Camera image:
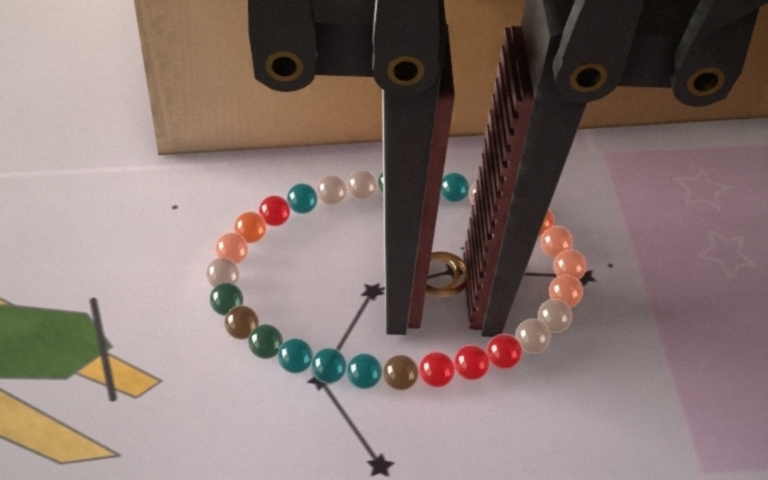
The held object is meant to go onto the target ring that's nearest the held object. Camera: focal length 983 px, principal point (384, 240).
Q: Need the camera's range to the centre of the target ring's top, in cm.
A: 23.4 cm
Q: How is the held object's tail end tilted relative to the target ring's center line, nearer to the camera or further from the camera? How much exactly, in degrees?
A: 0°
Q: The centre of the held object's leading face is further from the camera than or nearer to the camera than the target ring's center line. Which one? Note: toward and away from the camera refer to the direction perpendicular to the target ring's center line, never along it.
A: Nearer
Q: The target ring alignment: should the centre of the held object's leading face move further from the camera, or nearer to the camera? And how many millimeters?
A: Further, 3.2 mm
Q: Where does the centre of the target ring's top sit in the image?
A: (432, 269)
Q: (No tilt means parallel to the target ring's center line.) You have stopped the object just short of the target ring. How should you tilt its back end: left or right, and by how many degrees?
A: Left, 4°
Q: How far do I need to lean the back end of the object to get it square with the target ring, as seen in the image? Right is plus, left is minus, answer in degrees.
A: -4°
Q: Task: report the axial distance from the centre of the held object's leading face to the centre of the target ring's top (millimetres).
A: 1.6 mm
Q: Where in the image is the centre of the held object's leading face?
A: (443, 276)
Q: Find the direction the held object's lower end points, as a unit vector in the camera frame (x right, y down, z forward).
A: [-0.06, 0.66, 0.75]
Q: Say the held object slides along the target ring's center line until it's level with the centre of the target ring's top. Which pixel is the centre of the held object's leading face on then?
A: (443, 280)
